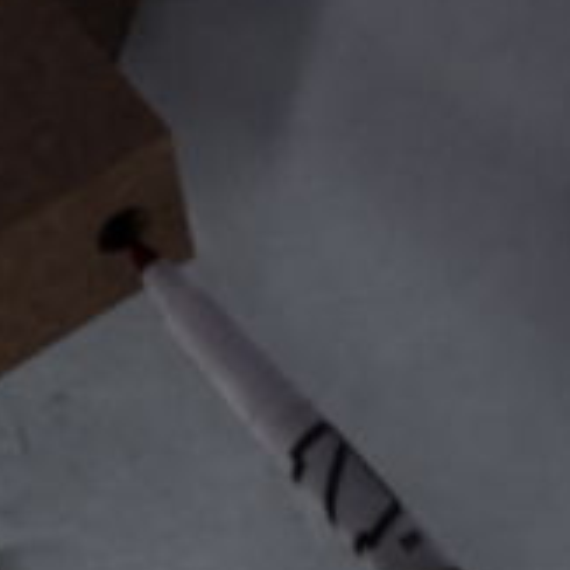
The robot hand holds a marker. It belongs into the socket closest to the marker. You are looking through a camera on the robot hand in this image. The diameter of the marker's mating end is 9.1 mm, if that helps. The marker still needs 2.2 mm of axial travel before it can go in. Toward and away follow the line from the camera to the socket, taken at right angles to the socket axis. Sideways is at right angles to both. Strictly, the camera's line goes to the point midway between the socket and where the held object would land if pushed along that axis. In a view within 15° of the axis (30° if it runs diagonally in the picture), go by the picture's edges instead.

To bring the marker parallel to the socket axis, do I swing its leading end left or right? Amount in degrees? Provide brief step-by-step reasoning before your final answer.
Leading end at (130,241)
50 mm back along its center line: (340,483)
If it were straight, that would be at (324,488)
The difference has a component of 15.7 px right
At about 7.35 px/mm, that's 15.7 / 7.35 = 2.1 mm
Its tail end leans asin(2.1 / 50) = 2° that way, so its leading end points left
Final answer: 2° right

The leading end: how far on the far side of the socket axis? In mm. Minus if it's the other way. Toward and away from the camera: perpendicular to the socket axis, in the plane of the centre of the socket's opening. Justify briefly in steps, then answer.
Leading end at (130,241), socket at (124,229)
Gap along the axis ≈ 2.2 mm
Pushed straight in, it lands at (123,232)
Its miss has a component of 1.3 px to the far side
Scale that way ≈ 3.55 px/mm
Offset = 1.3 / 3.55 = 0.4 mm
Final answer: 0.4

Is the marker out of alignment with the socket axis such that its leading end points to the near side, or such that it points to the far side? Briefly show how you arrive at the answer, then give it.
If it were straight, the marker would be seen about 58° from end-on
It's seen about 61° from end-on
Its tail end leans 61 - 58 = 3° to the far side, so its leading end points to the near side
Final answer: near side
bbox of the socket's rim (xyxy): [97, 205, 151, 253]
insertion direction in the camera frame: [-0.55, -0.67, 0.50]
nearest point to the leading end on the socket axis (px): (132,239)
